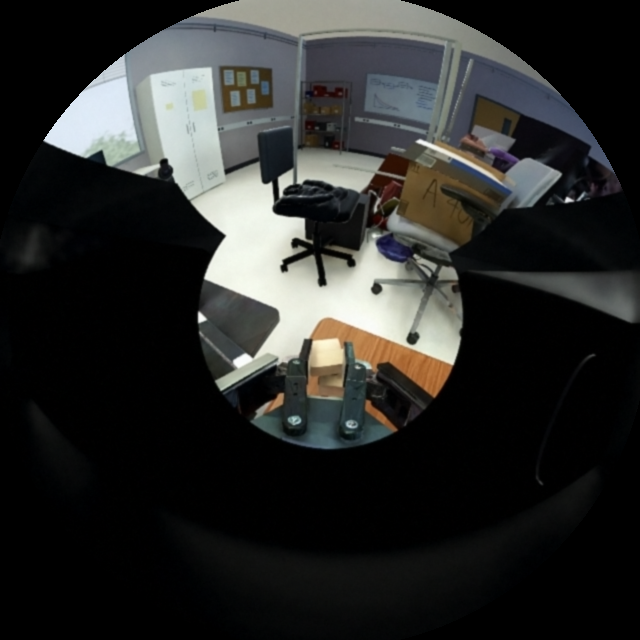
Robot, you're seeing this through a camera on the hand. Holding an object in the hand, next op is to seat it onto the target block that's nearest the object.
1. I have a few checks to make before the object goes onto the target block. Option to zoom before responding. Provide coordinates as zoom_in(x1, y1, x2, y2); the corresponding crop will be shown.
zoom_in(270, 330, 370, 430)
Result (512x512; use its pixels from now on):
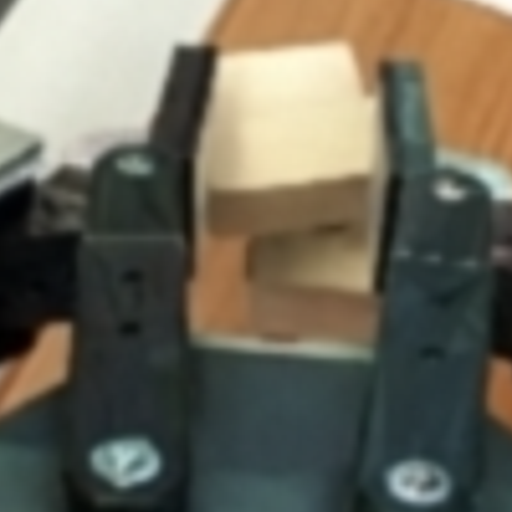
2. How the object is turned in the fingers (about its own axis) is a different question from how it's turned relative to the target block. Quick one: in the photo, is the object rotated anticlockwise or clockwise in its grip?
It's rotated anticlockwise in its grip.
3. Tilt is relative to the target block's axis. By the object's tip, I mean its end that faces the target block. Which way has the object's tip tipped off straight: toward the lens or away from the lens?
Toward the lens, by 10°.
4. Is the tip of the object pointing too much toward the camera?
Yes
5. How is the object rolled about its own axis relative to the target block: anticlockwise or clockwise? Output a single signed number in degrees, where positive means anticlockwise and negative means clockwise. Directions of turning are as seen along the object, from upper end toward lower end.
15
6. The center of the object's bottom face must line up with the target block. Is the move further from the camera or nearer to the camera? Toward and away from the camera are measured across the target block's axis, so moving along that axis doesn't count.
nearer
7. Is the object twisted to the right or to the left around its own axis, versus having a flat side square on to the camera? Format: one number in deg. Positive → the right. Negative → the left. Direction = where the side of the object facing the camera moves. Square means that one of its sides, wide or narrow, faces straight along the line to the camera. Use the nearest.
15
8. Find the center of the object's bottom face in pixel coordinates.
[278, 164]
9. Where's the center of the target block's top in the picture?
[332, 210]
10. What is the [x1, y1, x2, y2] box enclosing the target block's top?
[243, 130, 414, 294]
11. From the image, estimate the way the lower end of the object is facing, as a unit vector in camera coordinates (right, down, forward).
[-0.03, 0.73, 0.68]
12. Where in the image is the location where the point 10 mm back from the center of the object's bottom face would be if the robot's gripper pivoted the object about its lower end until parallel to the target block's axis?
[280, 137]
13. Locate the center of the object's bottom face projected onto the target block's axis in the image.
[336, 188]
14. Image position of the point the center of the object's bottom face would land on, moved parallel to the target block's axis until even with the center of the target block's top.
[276, 187]
